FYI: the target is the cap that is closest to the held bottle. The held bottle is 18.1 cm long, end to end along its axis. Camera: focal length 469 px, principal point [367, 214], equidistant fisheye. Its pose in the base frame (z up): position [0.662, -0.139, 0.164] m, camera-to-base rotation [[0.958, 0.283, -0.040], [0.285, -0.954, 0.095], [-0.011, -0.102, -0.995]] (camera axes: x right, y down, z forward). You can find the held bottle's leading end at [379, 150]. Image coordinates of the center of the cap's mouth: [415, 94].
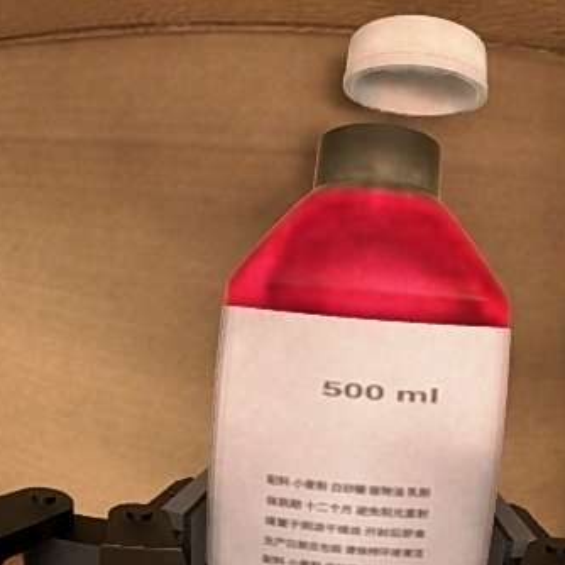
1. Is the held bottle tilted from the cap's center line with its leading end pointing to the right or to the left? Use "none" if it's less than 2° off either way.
none
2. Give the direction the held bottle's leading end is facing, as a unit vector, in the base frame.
[-0.20, 0.96, -0.17]
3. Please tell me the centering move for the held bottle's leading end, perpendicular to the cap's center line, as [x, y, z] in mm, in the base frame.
[8.6, 1.8, 1.7]
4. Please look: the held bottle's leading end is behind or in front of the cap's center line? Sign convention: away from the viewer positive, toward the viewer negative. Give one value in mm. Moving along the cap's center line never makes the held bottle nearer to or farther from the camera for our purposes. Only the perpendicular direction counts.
+1.4
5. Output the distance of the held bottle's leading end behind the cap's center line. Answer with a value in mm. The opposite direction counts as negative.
+1.4
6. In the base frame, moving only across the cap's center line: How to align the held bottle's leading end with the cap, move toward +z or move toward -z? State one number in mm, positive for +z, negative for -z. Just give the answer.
+1.7
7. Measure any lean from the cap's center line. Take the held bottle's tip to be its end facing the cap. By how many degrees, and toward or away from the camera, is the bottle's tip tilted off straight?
10 degrees, away from the camera.
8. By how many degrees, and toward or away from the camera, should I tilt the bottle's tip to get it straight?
10 degrees, toward the camera.
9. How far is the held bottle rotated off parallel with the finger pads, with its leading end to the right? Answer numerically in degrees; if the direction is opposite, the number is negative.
0
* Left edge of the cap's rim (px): [350, 89]
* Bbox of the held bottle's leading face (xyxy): [319, 122, 441, 172]
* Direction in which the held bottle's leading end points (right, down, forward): [0.08, -0.96, 0.27]
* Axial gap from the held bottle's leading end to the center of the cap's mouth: 17.4 mm
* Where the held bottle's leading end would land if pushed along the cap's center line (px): [384, 93]
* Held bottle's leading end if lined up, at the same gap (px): [411, 152]
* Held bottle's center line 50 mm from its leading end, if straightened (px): [364, 327]
